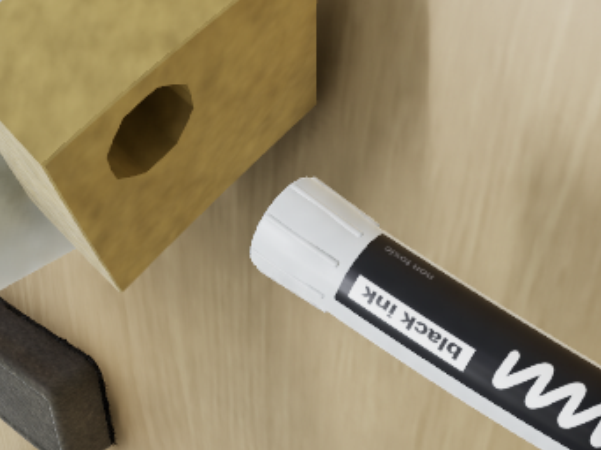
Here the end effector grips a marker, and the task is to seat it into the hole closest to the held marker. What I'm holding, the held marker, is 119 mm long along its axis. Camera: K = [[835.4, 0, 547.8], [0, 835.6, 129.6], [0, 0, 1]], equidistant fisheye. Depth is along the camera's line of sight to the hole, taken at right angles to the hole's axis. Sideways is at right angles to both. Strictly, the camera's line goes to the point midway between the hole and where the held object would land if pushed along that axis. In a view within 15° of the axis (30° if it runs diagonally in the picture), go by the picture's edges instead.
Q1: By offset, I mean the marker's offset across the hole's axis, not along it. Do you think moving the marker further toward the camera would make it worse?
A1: Yes
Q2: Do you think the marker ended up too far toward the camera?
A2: Yes
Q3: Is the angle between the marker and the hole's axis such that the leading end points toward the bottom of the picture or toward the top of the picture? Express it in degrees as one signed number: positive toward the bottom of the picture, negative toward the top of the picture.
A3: 5
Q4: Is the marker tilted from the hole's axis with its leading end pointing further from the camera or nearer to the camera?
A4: further
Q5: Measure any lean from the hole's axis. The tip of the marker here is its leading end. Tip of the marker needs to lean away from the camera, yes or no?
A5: No
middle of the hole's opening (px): [151, 131]
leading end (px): [282, 221]
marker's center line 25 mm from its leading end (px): [394, 297]
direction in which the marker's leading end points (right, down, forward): [-0.85, -0.50, 0.16]
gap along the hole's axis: 36 mm
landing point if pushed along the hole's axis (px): [153, 108]
